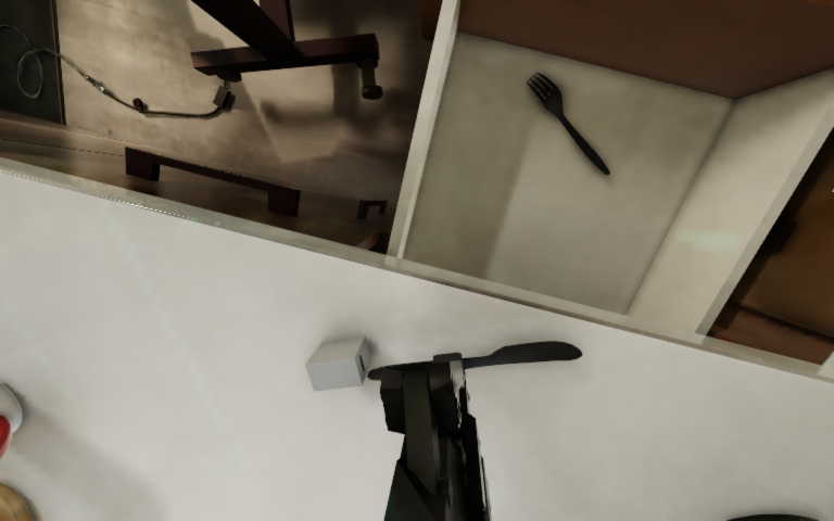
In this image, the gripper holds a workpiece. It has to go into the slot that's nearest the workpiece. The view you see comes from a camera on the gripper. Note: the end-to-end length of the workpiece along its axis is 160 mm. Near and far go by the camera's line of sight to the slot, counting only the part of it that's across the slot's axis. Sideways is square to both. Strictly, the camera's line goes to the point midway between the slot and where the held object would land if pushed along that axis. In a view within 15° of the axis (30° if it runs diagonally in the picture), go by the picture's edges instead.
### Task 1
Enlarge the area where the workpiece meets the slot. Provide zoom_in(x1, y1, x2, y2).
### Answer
zoom_in(330, 320, 440, 430)
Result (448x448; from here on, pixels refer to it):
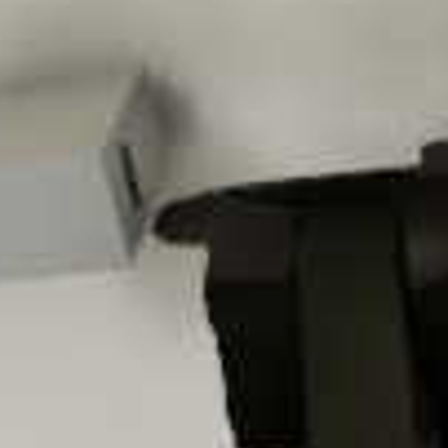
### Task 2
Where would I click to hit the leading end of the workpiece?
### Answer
[153, 226]
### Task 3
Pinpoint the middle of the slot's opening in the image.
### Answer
[130, 176]
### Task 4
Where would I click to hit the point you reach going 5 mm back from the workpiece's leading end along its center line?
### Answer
[178, 223]
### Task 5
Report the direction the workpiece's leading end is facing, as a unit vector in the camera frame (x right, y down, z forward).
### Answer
[-0.98, 0.17, 0.10]
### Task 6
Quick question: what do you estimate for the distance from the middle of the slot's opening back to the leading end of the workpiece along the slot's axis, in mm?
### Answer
2.5 mm
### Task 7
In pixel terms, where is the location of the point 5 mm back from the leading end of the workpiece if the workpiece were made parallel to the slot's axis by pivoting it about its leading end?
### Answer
[178, 223]
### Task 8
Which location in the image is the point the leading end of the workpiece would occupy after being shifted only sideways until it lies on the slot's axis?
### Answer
[143, 174]
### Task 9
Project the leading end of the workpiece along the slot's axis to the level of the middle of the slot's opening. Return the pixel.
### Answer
[140, 228]
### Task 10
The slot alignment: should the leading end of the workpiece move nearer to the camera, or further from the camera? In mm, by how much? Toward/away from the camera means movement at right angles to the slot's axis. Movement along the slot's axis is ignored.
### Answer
Unclear from this view: probably between 12.0 mm nearer and 2.0 mm nearer. A closer look or another angle would help.
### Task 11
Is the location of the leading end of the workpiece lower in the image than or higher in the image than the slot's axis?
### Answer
Lower
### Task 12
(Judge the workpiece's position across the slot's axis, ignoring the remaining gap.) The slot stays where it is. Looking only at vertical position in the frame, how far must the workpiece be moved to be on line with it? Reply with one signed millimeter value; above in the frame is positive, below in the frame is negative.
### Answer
+9.3 mm
